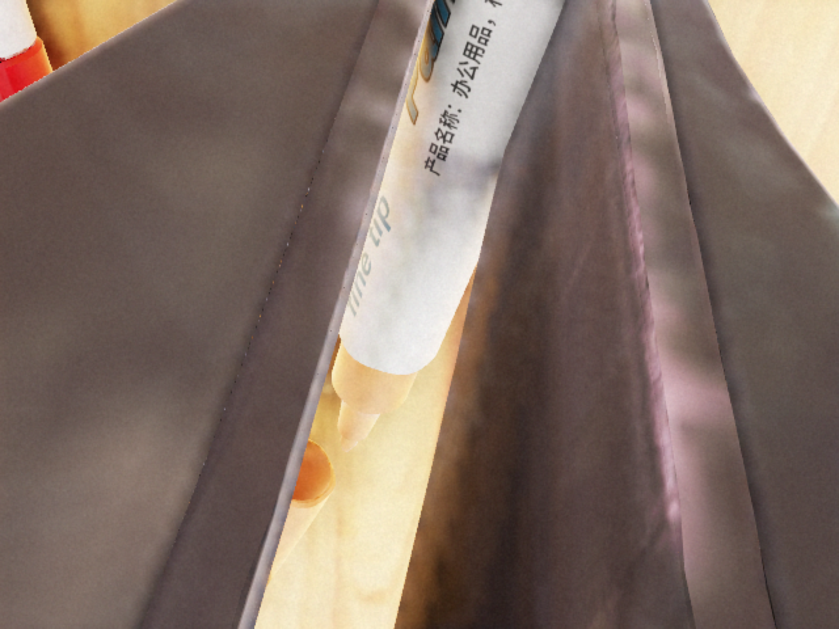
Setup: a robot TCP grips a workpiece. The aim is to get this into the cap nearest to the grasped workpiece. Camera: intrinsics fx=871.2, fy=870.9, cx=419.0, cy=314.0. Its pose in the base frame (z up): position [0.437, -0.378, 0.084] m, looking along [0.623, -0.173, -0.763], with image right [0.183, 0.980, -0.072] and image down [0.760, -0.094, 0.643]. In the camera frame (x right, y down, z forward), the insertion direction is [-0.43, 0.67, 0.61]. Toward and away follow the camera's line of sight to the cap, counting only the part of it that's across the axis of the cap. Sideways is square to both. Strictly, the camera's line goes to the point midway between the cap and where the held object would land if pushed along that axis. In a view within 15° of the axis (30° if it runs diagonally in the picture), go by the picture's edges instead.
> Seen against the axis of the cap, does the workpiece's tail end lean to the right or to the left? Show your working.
Leading end at (345, 448)
50 mm back along its center line: (450, 165)
If it were straight, that would be at (523, 174)
The difference has a component of 66.0 px to the left
At about 9.71 px/mm, that's 66.0 / 9.71 = 6.8 mm
Its tail end leans asin(6.8 / 50) = 8° that way, so its leading end points to the right
Final answer: left
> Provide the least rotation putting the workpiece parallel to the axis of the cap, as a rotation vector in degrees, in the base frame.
[-2, -3, -9]
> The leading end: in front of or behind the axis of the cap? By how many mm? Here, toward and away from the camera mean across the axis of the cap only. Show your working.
Leading end at (345, 448), cap at (294, 467)
Gap along the axis ≈ 4.7 mm
Pushed straight in, it lands at (333, 467)
Its miss has a component of 19.8 px away from the viewer
Scale that way ≈ 5.47 px/mm
Offset = 19.8 / 5.47 = 3.6 mm
Final answer: behind, 3.6 mm
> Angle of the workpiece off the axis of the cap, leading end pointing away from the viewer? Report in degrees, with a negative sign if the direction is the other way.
6
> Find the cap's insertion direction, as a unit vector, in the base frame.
[0.81, -0.59, 0.00]
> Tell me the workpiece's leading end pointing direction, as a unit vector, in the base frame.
[0.89, -0.45, -0.07]
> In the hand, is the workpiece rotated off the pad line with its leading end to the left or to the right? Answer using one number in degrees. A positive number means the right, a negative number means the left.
0
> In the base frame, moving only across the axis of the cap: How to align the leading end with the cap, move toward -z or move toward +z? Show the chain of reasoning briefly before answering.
Move to the right ≈ -4.7 mm, along [0.56, 0.78, 0.27]
Move away from the viewer ≈ -3.6 mm, along [0.16, 0.22, -0.96]
z: -4.7 × 0.27 + -3.6 × -0.96 = 2.2 mm
Final answer: +z
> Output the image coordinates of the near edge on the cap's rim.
(277, 493)
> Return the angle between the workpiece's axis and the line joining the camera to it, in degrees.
37°
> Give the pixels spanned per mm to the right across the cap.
7.1
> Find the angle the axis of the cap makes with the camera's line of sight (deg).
40°
